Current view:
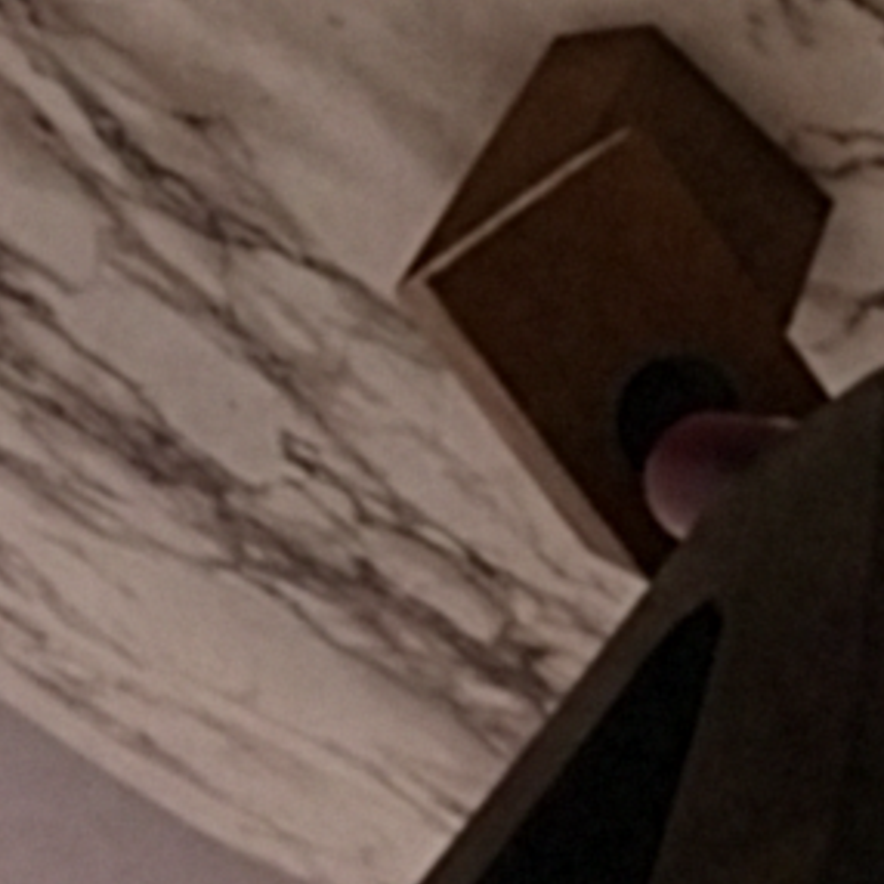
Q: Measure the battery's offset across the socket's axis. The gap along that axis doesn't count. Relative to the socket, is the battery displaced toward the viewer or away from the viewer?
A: Toward the viewer
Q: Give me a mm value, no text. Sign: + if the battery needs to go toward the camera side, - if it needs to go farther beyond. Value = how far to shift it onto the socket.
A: -2.6
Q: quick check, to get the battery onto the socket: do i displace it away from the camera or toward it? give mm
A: away from the camera, 2.6 mm
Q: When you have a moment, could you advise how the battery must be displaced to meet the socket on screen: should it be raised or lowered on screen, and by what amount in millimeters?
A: Raised, 4.3 mm
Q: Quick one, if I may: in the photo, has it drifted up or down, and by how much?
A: Down, 4.3 mm
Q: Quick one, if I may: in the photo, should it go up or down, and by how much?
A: Up, 4.3 mm
